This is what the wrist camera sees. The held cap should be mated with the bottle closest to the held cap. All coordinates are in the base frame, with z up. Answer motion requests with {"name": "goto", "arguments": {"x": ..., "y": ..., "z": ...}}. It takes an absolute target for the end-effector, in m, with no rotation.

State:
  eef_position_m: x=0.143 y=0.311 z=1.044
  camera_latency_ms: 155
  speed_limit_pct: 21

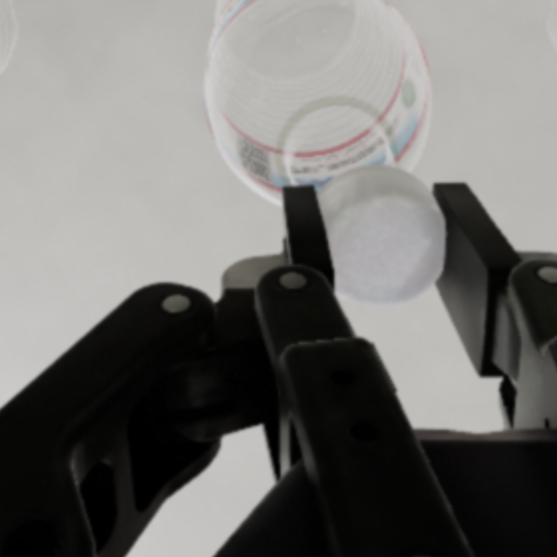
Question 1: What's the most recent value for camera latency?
155 ms
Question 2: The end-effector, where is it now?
x=0.143 y=0.311 z=1.044
